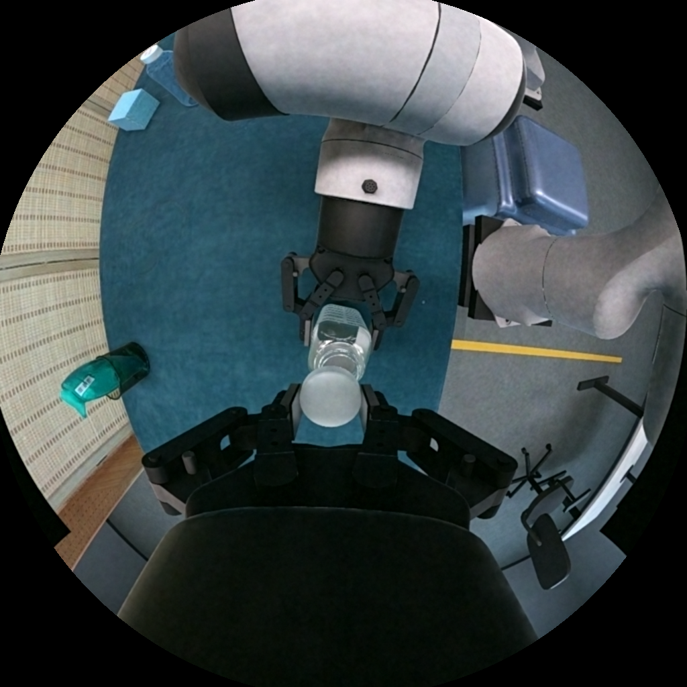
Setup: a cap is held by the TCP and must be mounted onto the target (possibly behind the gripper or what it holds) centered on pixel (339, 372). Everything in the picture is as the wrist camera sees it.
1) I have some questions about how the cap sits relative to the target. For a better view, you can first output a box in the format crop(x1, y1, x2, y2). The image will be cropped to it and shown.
crop(270, 350, 390, 470)
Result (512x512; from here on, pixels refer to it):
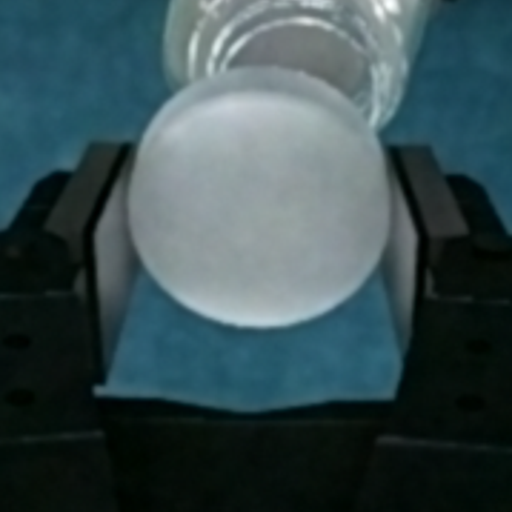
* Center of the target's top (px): [297, 97]
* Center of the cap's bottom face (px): [260, 185]
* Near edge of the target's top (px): [298, 17]
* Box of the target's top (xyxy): [214, 18, 382, 171]
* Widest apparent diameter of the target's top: 169 px
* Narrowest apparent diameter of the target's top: 151 px
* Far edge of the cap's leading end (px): [261, 293]
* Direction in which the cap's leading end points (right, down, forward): [-0.03, -0.22, 0.98]
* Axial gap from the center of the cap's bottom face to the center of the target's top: 40.4 mm
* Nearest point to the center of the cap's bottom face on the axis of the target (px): [301, 203]
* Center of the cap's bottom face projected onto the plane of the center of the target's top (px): [264, 81]

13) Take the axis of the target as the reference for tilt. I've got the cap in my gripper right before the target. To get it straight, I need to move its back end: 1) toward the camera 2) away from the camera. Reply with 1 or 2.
2

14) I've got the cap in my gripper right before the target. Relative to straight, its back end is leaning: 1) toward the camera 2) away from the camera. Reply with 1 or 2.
1

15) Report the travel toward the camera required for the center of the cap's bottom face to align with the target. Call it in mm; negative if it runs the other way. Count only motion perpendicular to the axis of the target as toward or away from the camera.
-3.2

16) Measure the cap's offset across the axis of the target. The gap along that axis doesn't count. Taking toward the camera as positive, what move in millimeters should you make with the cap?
-3.2 mm

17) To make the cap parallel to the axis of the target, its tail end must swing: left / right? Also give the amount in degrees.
0 deg
